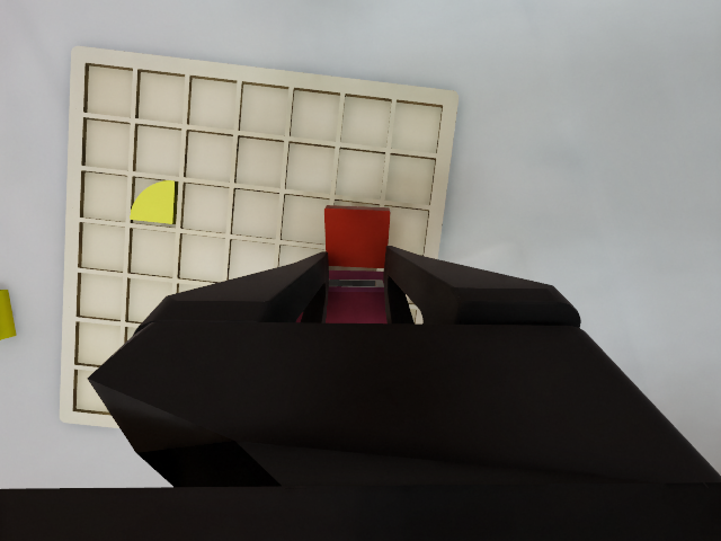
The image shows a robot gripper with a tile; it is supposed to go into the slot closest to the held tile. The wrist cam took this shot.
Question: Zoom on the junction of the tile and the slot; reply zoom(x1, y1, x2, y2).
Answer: zoom(290, 190, 430, 330)
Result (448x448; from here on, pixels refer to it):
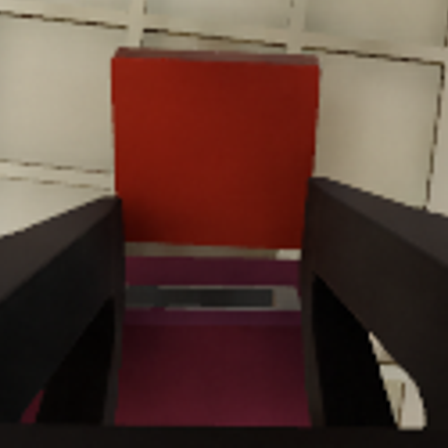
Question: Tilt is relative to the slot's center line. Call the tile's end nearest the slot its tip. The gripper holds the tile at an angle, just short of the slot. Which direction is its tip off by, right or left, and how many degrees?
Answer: Right, 3 degrees
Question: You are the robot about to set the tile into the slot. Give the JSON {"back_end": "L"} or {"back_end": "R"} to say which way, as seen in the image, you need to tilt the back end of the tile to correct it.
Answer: {"back_end": "R"}
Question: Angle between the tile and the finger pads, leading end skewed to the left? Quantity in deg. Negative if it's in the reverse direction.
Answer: 0
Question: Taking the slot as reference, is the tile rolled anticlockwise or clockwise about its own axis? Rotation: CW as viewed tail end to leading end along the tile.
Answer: Clockwise
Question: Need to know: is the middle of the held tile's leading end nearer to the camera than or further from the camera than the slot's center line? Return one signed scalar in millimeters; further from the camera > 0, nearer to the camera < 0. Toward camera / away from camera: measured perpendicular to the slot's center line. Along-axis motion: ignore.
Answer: -0.1
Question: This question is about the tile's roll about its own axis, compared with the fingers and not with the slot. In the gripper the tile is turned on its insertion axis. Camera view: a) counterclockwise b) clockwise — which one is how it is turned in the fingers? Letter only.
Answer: b
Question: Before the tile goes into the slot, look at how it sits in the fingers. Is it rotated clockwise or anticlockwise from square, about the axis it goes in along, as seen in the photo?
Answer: It's rotated clockwise from square.
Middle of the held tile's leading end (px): (213, 239)
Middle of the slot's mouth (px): (183, 296)
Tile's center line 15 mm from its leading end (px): (214, 133)
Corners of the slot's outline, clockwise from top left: (89, 286), (273, 288), (278, 307), (88, 305)
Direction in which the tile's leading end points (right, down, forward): [-0.02, 0.86, 0.51]
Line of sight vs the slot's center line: 56°
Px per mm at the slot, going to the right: 7.3
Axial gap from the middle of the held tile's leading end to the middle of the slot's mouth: 9.4 mm
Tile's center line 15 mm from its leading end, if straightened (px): (221, 134)
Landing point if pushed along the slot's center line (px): (208, 299)
